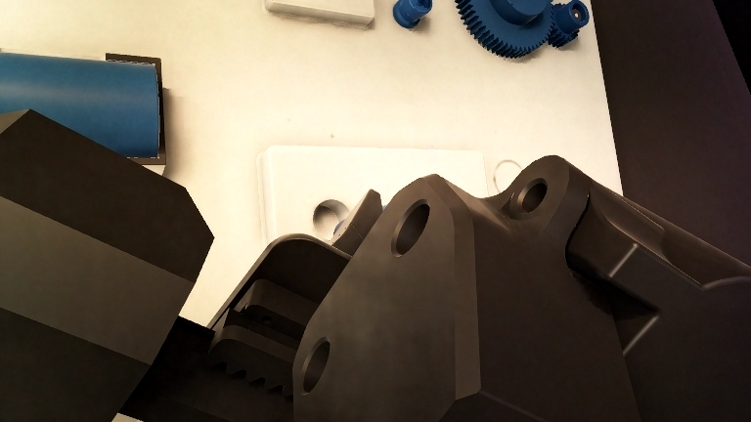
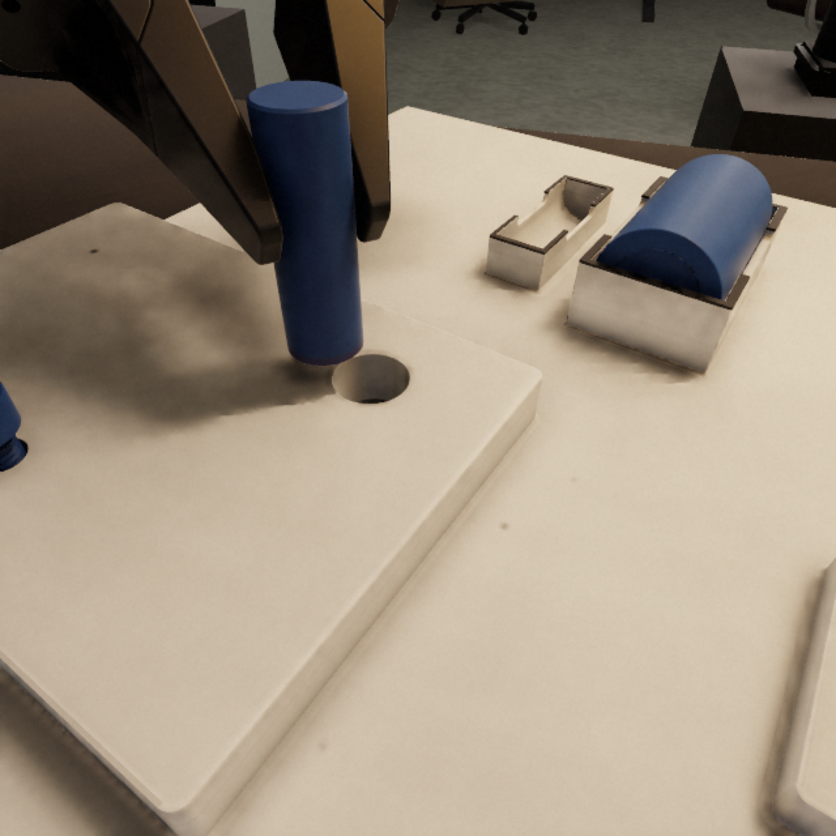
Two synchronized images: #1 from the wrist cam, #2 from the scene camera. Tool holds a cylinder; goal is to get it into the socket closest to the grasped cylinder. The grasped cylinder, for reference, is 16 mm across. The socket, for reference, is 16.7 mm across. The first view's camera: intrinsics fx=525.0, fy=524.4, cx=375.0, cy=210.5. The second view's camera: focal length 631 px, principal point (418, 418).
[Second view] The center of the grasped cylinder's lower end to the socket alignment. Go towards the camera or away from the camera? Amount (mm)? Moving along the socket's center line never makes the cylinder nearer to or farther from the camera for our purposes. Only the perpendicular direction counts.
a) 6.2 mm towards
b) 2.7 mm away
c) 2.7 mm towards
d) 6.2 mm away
c
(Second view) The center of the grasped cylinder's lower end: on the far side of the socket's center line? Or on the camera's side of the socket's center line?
far side
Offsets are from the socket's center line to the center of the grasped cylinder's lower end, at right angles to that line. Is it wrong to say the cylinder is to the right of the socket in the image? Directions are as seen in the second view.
Yes
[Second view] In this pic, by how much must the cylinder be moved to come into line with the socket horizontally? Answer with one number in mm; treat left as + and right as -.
-9.0 mm
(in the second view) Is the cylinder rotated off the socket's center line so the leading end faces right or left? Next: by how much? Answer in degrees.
right, 1 deg
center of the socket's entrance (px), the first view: (333, 220)
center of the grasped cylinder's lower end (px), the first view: (351, 238)
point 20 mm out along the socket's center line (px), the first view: (353, 211)
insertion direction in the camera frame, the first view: [-0.44, 0.17, 0.88]
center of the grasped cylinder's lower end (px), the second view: (326, 344)
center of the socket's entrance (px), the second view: (370, 377)
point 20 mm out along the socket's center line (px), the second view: (367, 299)
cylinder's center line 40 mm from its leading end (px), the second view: (303, 152)
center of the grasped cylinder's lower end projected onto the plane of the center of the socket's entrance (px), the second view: (329, 372)
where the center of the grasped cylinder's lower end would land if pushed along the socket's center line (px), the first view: (343, 240)
